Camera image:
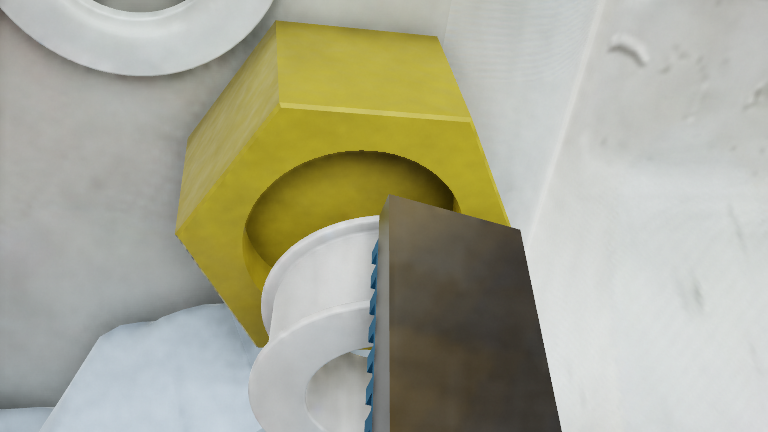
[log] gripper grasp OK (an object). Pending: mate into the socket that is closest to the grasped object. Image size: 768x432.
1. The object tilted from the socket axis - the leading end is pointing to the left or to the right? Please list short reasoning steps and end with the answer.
Leading end at (391, 310)
10 mm back along its center line: (391, 366)
If it were straight, that would be at (401, 362)
The difference has a component of 10.0 px to the left
At about 7.55 px/mm, that's 10.0 / 7.55 = 1.3 mm
Its back end leans asin(1.3 / 10) = 7° that way, so its leading end points to the right
=> right
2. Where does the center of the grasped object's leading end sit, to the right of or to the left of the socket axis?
right
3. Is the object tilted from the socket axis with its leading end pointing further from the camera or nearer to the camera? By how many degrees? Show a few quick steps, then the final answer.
If it were straight, the object would be seen about 44° from end-on
It's seen about 48° from end-on
Its back end leans 48 - 44 = 4° further from the camera, so its leading end points nearer to the camera
=> nearer, 4 degrees
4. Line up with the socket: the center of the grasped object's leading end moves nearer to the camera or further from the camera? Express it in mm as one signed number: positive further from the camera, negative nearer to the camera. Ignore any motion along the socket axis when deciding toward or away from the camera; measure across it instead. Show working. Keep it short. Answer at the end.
Leading end at (391, 310), socket at (354, 244)
Gap along the axis ≈ 22.8 mm
Pushed straight in, it lands at (372, 214)
Its miss has a component of 26.9 px nearer to the camera
Scale that way ≈ 4.7 px/mm
Offset = 26.9 / 4.7 = 5.7 mm
=> 5.7
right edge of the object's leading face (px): (520, 300)
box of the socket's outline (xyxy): [242, 151, 464, 324]
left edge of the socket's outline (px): (244, 263)
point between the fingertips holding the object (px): (390, 341)
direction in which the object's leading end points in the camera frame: [0.00, -0.66, 0.75]
